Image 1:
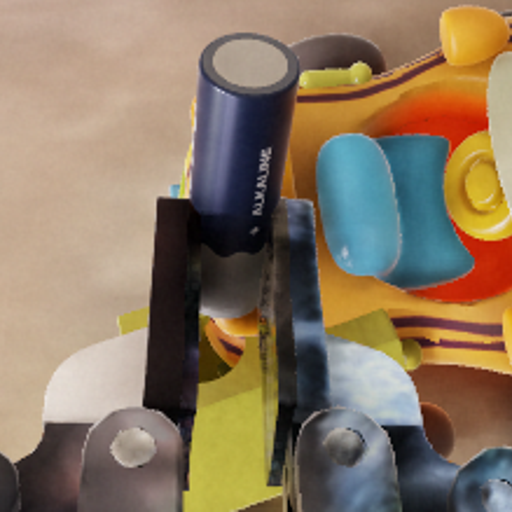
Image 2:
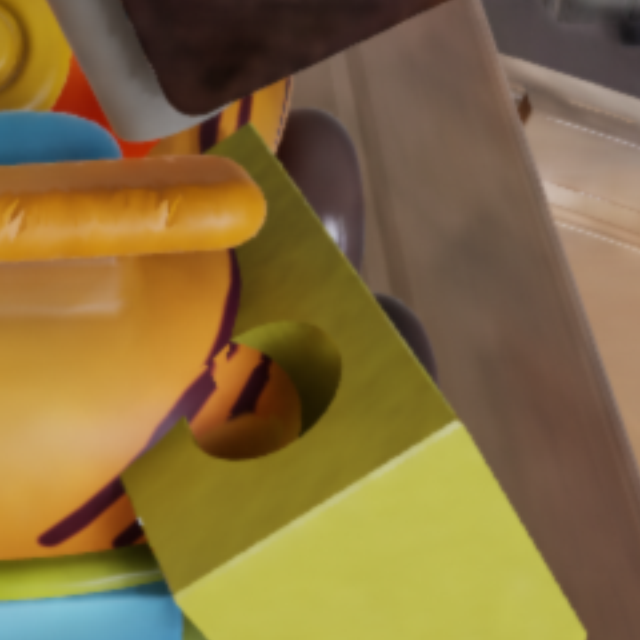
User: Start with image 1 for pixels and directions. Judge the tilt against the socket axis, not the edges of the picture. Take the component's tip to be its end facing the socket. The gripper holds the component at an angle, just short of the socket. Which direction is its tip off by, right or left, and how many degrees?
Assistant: Left, 15.9 degrees

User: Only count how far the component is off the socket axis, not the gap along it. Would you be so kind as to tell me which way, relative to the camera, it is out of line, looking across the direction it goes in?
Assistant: Toward the camera

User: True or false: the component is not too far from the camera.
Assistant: True

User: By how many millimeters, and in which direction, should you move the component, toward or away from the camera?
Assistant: 9.1 mm away from the camera

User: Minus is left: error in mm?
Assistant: 6.5 mm

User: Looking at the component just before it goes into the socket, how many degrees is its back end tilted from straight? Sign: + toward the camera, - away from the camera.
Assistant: +7.8°

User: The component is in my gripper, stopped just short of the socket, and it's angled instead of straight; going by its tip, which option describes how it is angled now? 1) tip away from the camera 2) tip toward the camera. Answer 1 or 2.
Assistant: 1
